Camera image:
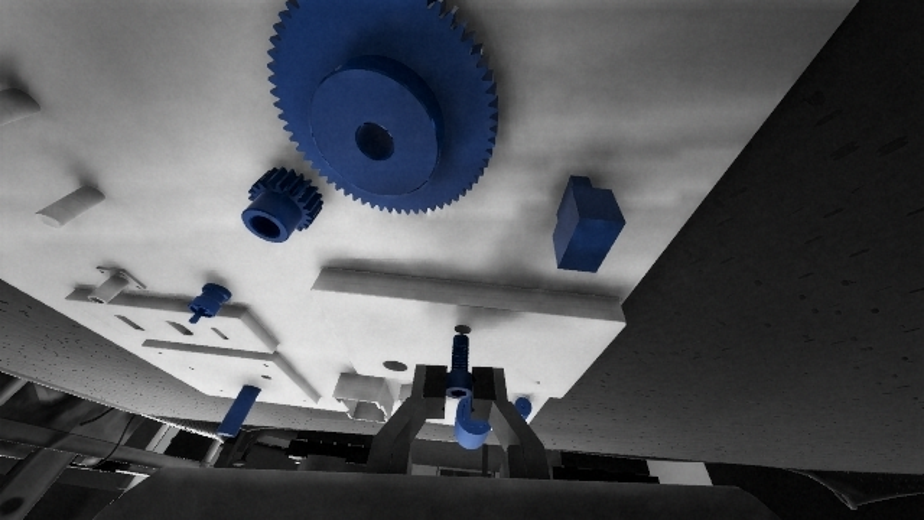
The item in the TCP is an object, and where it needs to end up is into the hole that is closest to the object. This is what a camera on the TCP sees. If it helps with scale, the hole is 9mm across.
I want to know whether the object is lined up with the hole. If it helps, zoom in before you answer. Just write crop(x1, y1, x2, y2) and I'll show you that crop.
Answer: crop(390, 290, 540, 440)
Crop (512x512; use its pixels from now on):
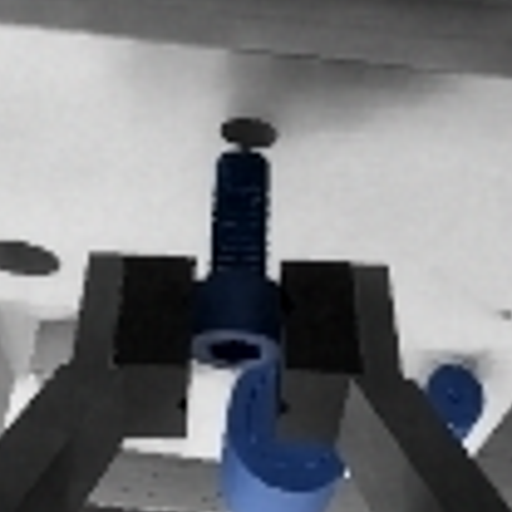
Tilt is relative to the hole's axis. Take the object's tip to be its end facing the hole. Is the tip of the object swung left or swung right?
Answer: It's swung left.
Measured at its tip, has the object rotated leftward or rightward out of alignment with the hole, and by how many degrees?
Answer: Leftward, 4°
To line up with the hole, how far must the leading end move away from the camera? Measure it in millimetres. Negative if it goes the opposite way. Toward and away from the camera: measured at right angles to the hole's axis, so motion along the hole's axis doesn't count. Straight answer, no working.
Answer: -1.6
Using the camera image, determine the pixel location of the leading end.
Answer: (242, 162)
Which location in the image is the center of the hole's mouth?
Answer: (249, 134)
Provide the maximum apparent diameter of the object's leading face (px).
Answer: 55
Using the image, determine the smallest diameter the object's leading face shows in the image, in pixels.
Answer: 30
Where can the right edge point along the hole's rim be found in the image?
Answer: (278, 137)
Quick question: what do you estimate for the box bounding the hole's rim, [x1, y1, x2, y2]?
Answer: [220, 118, 278, 149]
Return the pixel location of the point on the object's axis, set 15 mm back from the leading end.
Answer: (239, 255)
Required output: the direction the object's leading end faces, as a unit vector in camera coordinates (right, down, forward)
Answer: [0.03, -0.68, 0.74]
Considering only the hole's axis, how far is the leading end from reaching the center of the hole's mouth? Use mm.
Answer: 3.9 mm
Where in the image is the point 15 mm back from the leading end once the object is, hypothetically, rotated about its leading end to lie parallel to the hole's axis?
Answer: (231, 258)
